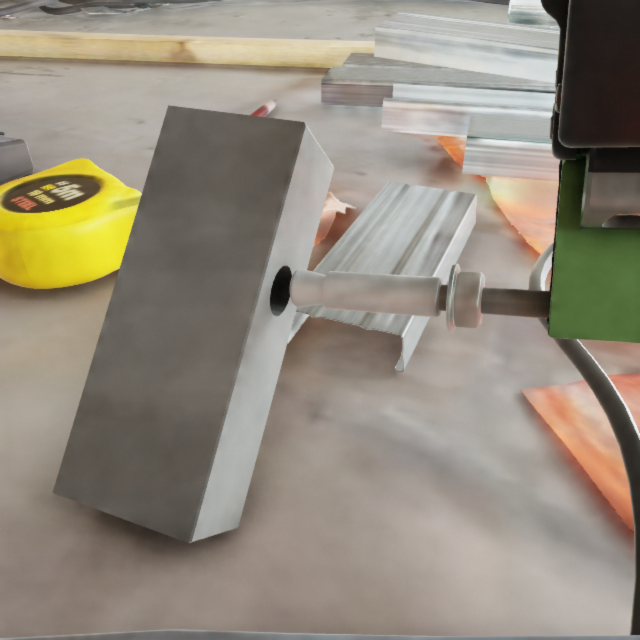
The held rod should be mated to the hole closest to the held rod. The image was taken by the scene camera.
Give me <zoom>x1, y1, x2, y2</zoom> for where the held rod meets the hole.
<zoom>240, 160, 430, 350</zoom>
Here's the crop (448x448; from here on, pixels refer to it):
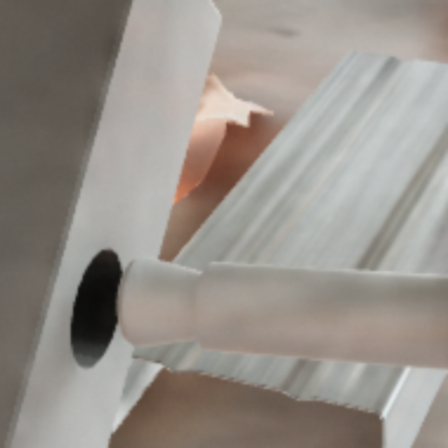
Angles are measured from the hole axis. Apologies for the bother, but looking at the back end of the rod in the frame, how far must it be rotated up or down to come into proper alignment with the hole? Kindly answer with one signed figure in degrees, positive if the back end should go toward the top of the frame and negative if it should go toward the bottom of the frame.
-8°
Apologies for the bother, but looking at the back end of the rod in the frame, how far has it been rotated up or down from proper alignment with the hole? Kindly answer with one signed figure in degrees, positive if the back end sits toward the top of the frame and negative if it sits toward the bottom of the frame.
+8°
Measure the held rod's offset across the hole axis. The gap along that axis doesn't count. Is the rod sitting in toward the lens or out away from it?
in
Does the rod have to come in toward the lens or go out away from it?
out
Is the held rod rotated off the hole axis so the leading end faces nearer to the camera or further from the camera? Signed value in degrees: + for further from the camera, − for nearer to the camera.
0
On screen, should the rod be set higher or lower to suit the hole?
lower
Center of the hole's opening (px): (97, 309)
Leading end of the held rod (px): (123, 300)
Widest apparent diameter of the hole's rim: 123 px
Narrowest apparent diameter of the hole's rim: 47 px
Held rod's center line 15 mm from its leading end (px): (255, 309)
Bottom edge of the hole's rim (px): (85, 369)
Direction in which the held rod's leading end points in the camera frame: [-0.94, -0.08, 0.32]
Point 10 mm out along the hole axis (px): (180, 326)
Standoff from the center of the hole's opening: 3.9 mm
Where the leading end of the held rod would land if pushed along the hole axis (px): (91, 293)
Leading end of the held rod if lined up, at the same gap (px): (129, 315)
